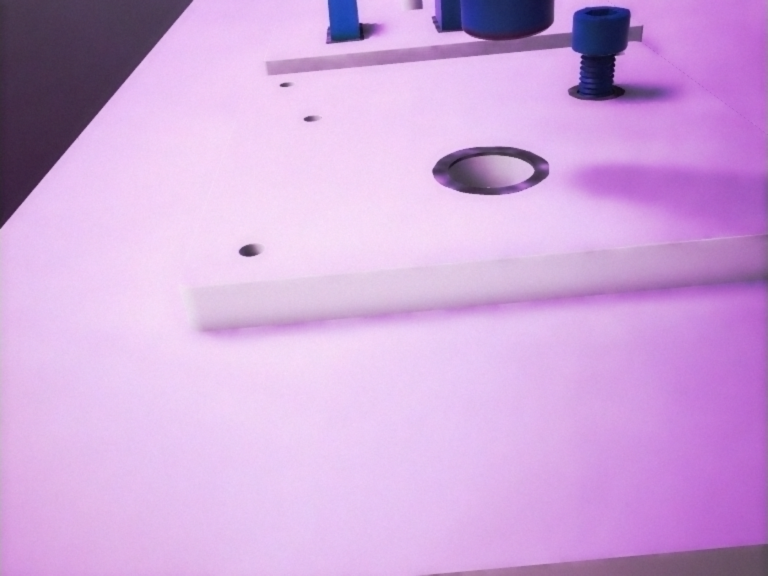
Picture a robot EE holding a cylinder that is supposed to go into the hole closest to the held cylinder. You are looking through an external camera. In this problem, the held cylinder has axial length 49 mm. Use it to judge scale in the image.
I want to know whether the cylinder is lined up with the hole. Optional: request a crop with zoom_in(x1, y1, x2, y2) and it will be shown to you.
zoom_in(350, 0, 650, 300)
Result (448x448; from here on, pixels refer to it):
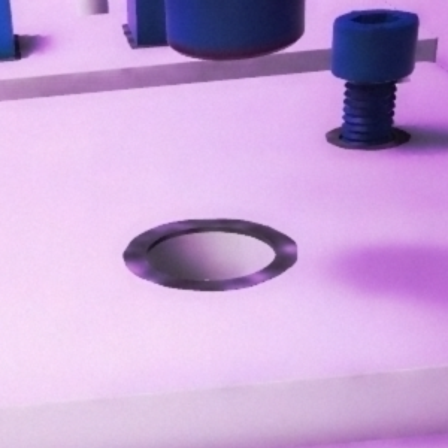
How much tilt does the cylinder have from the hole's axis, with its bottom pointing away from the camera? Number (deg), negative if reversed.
4
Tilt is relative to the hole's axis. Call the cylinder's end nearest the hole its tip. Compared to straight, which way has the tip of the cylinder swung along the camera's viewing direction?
Away from the camera
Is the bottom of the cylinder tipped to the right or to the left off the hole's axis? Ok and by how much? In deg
right, 2 degrees
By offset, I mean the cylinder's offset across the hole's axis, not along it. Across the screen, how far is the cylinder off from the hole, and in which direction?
2.8 mm to the right
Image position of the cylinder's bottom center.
[235, 38]
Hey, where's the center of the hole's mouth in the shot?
[210, 252]
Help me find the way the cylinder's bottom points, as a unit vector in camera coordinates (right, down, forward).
[0.12, 0.79, 0.60]
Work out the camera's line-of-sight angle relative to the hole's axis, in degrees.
66 degrees
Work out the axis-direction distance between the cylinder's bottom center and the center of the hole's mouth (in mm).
26.7 mm
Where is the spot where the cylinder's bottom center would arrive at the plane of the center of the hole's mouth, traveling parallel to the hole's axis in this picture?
[232, 252]
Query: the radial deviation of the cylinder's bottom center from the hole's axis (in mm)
2.8 mm
